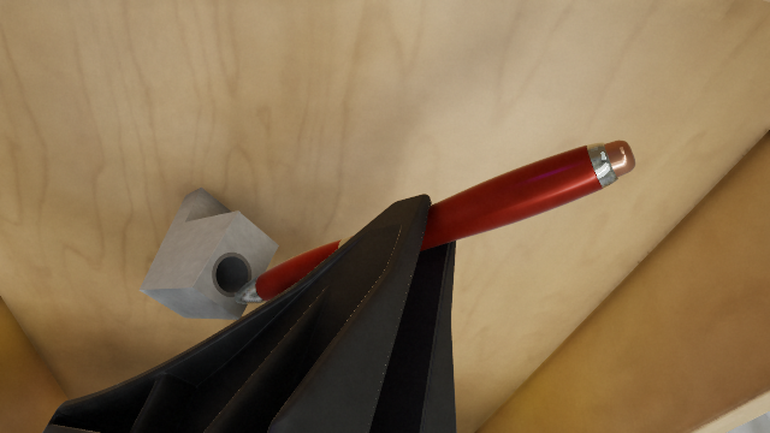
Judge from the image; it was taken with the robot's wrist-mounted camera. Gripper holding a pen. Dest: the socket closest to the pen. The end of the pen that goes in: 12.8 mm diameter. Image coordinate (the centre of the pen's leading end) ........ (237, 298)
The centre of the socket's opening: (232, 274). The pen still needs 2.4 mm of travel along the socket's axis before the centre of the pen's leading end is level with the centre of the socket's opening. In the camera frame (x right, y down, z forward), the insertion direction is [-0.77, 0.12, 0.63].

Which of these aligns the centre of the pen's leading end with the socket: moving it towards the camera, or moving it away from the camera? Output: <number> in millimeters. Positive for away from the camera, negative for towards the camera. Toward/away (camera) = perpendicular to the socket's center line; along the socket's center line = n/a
-0.7

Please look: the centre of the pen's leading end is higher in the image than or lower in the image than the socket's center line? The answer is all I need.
Lower

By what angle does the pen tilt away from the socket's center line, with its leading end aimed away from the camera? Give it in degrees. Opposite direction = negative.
-7
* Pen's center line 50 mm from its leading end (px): (343, 259)
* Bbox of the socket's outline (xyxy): [216, 256, 248, 293]
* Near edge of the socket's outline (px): (215, 275)
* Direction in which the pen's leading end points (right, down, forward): [-0.81, 0.32, 0.49]
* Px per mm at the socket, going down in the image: 2.7
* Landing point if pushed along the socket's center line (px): (234, 298)
